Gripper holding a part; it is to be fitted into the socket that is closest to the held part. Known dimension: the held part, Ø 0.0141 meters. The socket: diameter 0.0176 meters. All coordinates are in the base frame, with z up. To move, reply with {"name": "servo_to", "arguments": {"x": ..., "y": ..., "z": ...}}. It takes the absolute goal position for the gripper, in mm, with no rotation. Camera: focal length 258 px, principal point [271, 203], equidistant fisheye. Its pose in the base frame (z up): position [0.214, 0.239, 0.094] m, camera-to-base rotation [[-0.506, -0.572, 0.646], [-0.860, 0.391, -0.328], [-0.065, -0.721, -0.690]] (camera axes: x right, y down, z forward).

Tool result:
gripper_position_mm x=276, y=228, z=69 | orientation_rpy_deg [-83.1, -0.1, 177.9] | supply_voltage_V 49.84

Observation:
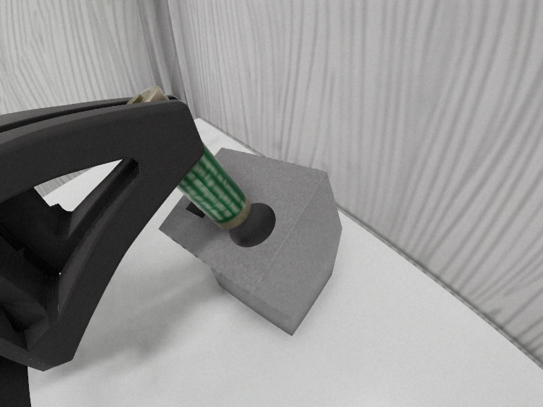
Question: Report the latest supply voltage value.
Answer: 49.84 V
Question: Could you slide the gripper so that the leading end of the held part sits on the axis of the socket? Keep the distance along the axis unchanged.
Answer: {"name": "servo_to", "arguments": {"x": 271, "y": 226, "z": 70}}
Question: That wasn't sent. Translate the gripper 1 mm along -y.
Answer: {"name": "servo_to", "arguments": {"x": 276, "y": 227, "z": 69}}
